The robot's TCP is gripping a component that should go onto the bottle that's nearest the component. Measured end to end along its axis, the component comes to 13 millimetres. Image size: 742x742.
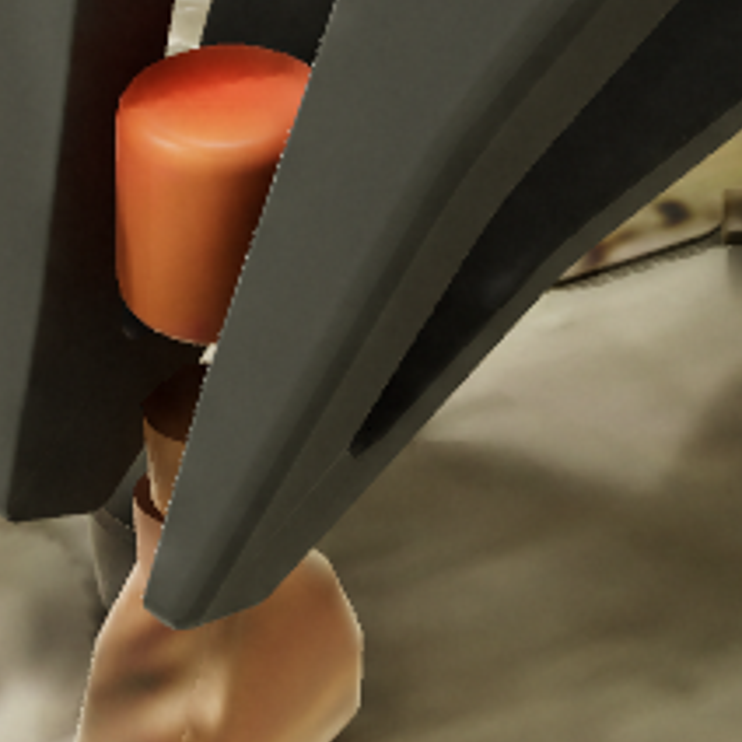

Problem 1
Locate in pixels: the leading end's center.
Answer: (216, 287)
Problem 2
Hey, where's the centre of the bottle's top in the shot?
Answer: (203, 401)
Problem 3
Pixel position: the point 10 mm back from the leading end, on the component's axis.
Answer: (222, 147)
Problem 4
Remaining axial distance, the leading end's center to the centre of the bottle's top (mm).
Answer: 13.0 mm
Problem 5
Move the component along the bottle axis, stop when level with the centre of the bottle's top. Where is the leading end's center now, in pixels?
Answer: (222, 434)
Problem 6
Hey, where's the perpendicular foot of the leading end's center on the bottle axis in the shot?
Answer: (194, 254)
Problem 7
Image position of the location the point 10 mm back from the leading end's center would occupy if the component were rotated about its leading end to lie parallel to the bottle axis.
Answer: (210, 142)
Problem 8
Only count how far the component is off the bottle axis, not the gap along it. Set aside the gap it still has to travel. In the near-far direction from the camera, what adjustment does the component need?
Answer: Move it farther from the camera.
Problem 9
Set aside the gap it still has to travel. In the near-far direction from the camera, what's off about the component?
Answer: It's too near the camera.
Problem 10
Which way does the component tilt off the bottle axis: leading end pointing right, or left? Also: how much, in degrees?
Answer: left, 4°
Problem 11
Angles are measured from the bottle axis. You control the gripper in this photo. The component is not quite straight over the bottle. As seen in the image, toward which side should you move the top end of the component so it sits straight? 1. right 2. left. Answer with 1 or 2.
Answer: 2
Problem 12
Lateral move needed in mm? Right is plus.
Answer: -1.3 mm
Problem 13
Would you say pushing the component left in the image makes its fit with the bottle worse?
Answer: No
